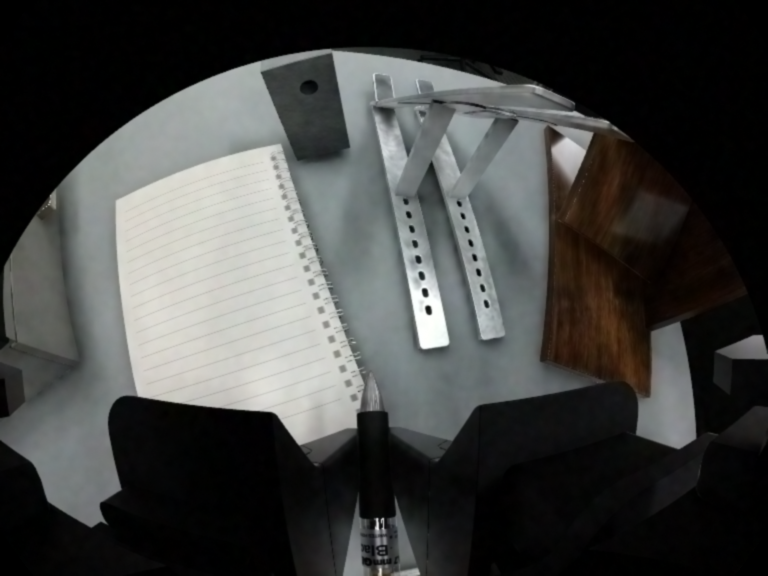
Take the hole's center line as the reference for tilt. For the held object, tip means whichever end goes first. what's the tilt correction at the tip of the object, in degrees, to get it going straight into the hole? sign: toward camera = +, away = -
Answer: +18°

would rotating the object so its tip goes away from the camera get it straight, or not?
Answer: no

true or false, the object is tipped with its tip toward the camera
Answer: false

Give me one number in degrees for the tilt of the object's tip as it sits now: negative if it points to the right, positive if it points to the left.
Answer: -10°

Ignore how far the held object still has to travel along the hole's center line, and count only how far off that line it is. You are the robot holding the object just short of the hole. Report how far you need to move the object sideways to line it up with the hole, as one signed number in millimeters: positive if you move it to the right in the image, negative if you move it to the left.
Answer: -2.8 mm
